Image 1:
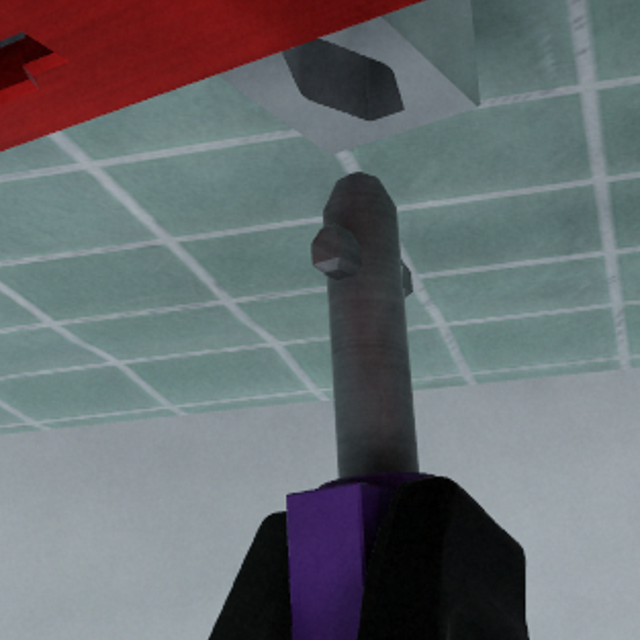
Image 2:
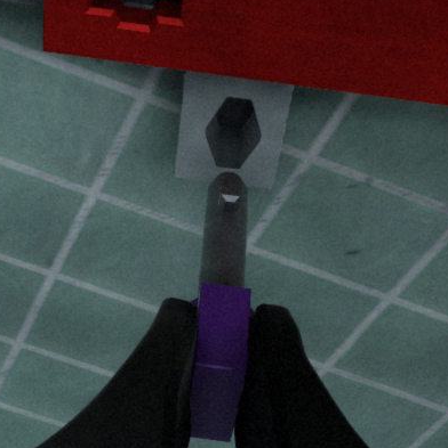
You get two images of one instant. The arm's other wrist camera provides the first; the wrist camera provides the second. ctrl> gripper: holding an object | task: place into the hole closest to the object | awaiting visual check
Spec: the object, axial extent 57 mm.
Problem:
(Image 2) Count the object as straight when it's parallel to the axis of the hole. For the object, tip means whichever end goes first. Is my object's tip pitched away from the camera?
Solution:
No.
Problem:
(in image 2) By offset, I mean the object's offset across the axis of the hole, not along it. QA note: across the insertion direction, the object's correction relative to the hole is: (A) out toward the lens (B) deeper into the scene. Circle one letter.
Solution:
A
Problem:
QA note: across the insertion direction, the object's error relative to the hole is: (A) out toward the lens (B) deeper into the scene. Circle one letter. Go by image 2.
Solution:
B
